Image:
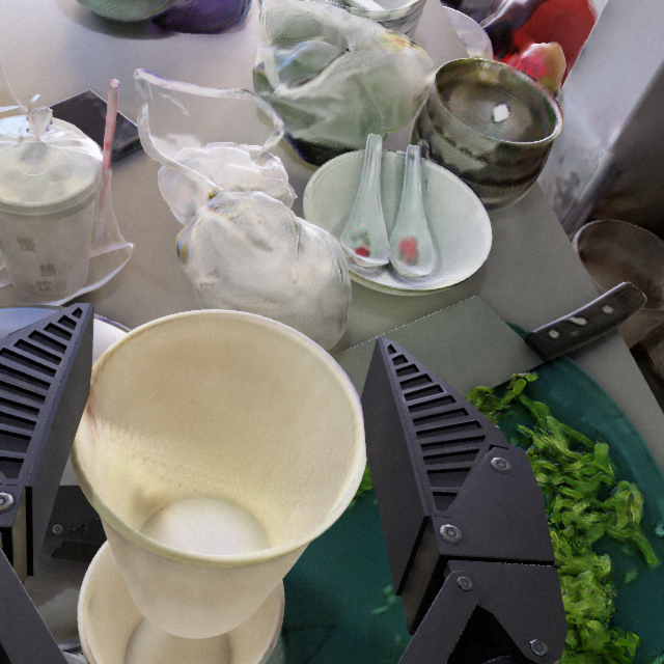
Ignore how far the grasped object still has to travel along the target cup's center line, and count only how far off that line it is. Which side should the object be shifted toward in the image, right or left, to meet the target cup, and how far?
Left, 4.2 mm
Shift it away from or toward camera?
Toward
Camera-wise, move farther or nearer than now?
Nearer
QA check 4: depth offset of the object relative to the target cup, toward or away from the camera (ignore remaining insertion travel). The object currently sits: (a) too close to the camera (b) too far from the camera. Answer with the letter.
b
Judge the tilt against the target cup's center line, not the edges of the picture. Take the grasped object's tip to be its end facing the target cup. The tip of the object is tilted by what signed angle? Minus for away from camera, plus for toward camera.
+3°
